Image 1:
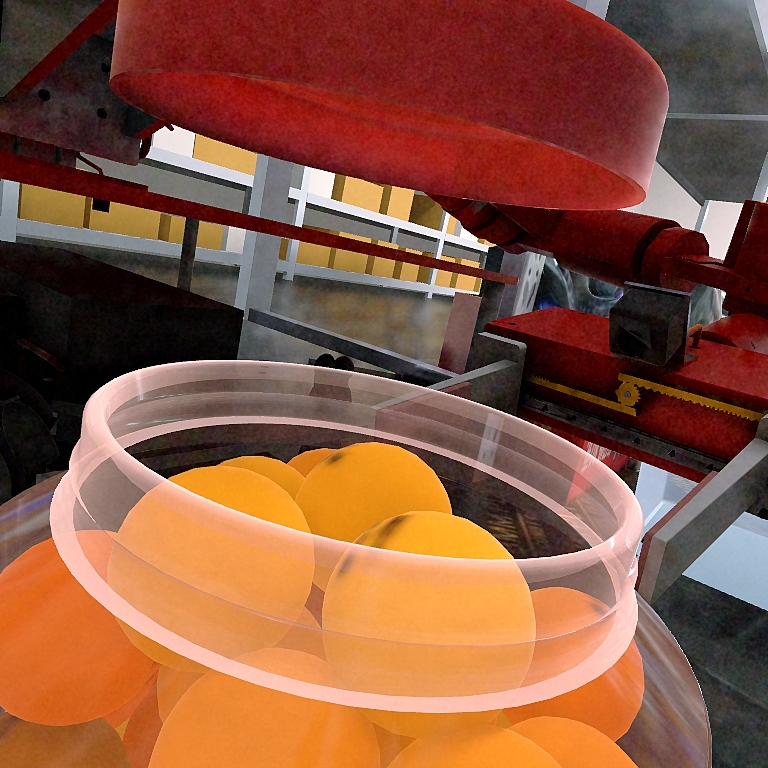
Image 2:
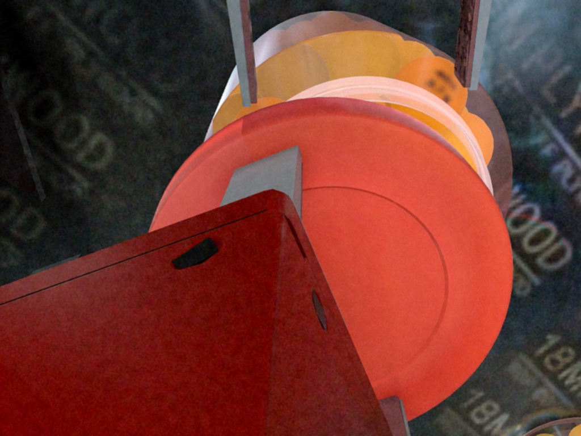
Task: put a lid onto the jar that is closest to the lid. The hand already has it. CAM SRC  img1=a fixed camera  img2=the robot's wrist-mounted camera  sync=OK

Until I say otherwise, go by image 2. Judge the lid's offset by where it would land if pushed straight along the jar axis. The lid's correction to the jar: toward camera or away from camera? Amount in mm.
Away from camera, 15.3 mm.
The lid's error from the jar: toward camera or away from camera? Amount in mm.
Toward camera, 15.3 mm.
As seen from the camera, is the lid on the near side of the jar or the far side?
near
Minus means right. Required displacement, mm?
-21.7 mm
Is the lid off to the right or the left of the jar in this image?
The left
